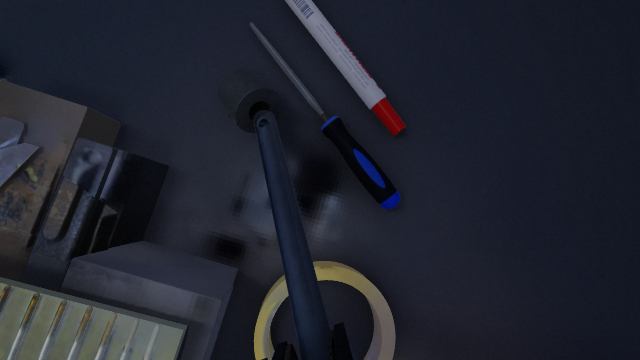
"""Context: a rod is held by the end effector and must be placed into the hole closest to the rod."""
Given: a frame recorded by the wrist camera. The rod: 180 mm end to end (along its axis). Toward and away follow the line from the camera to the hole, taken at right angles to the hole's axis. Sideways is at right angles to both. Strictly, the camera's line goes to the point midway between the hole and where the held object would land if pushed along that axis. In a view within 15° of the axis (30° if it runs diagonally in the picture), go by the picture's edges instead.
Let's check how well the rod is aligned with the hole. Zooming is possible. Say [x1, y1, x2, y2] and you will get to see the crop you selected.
[210, 70, 320, 180]
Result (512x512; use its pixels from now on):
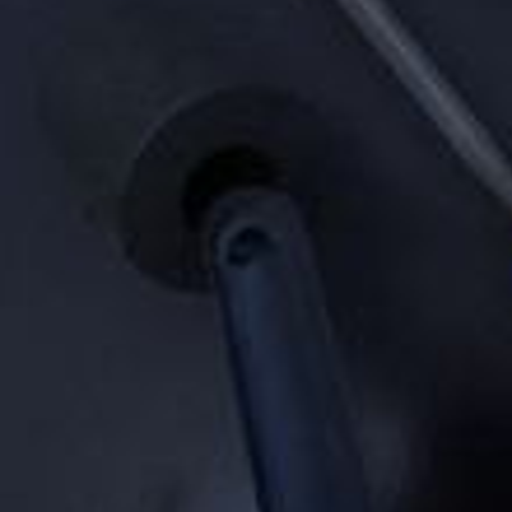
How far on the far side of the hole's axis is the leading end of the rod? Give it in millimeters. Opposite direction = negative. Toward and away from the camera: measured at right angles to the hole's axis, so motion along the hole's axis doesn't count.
1
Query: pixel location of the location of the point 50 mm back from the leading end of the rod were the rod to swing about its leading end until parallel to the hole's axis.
(441, 433)
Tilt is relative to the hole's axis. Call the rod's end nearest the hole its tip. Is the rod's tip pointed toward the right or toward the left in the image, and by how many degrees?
Toward the right, 19.3°
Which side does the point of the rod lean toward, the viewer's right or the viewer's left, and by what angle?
The viewer's right, 19.3°
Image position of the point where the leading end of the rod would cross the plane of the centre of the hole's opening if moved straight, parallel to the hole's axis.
(229, 200)
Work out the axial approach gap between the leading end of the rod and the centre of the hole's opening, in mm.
7 mm
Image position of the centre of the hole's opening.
(230, 194)
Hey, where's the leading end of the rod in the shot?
(251, 225)
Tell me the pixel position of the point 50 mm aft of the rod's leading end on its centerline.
(313, 495)
